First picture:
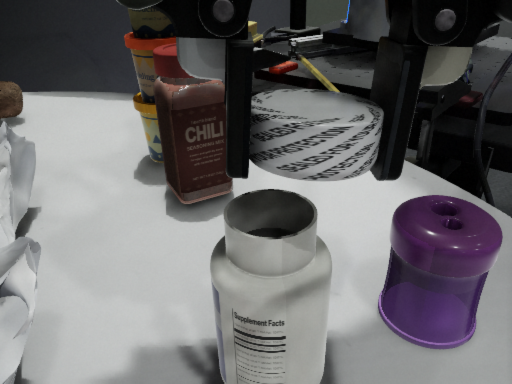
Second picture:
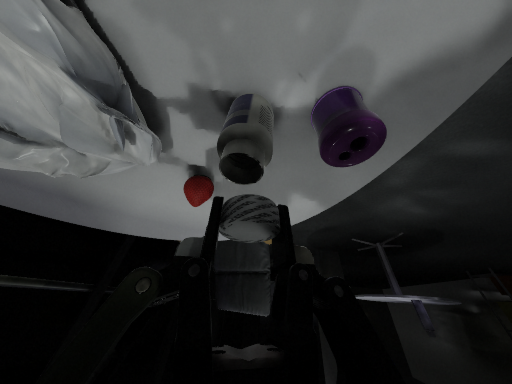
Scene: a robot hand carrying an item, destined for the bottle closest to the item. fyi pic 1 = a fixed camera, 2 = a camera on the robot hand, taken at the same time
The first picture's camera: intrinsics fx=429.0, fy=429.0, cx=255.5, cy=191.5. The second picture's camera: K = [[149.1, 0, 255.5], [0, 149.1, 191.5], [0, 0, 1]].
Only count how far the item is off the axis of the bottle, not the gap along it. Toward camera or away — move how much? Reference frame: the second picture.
10.9 mm toward the camera.

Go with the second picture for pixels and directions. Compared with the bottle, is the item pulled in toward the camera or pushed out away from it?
Pushed out

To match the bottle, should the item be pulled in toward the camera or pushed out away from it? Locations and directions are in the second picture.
Pulled in

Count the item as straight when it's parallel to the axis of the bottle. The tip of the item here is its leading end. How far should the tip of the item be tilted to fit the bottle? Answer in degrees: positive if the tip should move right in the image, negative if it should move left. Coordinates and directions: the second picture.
+3.8°

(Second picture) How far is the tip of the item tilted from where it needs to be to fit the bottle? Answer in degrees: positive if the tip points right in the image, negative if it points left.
-3.8°

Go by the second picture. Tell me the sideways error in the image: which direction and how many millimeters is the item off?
Right, 10.6 mm

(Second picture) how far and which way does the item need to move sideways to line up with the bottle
10.6 mm left

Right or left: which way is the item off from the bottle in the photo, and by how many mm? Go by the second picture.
Right, 10.6 mm

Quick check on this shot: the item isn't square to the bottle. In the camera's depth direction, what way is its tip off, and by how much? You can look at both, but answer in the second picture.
Away from the camera, 2.7°

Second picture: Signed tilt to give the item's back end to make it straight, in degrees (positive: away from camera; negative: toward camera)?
+2.7°

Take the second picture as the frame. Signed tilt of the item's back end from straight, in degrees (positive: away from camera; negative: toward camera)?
-2.7°
